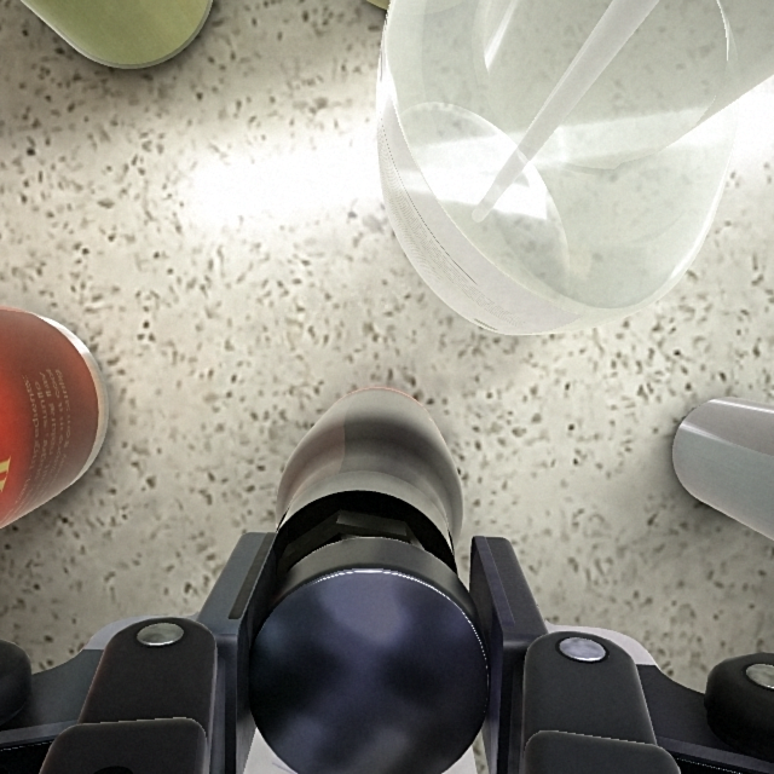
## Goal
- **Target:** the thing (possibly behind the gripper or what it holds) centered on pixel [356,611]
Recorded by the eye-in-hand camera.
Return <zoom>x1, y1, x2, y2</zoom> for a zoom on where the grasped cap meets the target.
<zoom>230, 344, 660, 774</zoom>
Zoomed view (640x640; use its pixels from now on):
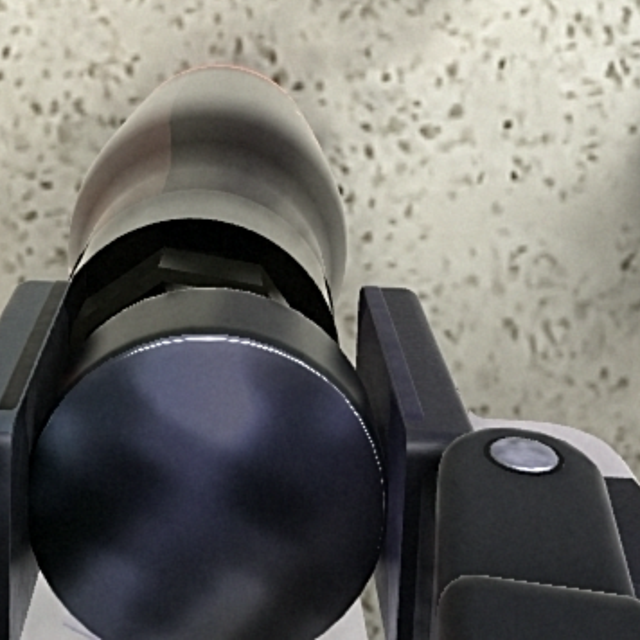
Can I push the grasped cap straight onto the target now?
Not yet. Swing the grasped cap's tail end 3.7° toward the viewer, pivoting on its leading end. Shift the grasped cap 2.7 mm to the left and 3.3 mm toward the viewer. Then guide it straight on.
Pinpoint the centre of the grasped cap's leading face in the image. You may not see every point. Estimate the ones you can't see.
(210, 443)
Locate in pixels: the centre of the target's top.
(188, 397)
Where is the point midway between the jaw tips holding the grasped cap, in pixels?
(214, 368)
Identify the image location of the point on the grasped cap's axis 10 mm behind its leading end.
(207, 494)
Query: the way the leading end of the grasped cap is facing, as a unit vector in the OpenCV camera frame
[0.01, -0.13, 0.99]
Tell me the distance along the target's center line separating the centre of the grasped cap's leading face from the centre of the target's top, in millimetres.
2.9
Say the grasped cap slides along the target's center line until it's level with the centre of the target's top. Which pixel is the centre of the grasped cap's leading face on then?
(211, 431)
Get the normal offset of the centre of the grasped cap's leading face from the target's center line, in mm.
4.2
